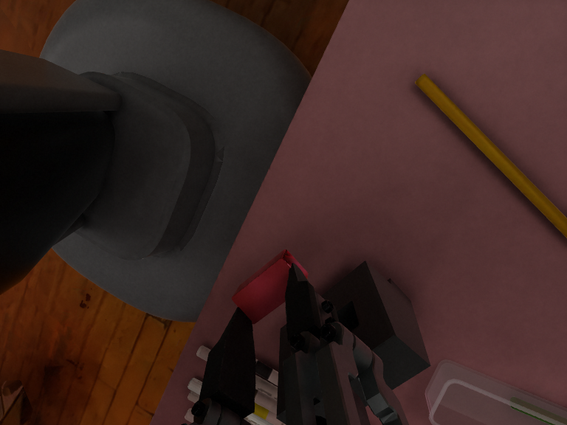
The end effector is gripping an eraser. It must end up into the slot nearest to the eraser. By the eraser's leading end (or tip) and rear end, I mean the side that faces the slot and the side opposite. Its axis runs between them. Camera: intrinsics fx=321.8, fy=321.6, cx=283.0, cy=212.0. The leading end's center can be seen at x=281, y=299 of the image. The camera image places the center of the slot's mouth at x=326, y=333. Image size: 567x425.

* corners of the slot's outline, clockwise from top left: x=298, y=341, x=352, y=300, x=359, y=325, x=299, y=368
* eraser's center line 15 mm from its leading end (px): x=264, y=280
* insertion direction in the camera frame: [0.72, 0.64, 0.25]
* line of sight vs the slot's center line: 56.5°
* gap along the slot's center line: 34.2 mm
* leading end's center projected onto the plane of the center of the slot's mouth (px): x=323, y=332

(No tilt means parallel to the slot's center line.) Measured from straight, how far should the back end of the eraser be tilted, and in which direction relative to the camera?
8.9°, toward the camera

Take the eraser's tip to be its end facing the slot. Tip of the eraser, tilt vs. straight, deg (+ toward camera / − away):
8.9°

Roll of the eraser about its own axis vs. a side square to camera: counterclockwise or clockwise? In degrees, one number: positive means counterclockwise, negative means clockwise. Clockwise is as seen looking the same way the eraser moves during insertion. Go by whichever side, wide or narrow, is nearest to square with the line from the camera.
-26.7

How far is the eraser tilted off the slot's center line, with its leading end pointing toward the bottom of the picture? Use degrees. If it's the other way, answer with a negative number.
+8.8

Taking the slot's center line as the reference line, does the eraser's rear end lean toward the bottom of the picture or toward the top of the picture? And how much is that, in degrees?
8.8° up

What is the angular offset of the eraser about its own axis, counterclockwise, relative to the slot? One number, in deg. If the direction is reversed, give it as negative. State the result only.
+0.5

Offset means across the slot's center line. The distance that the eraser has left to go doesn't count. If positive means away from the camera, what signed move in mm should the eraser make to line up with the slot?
-3.0 mm

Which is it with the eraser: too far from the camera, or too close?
Too far from the camera, 3.0 mm.
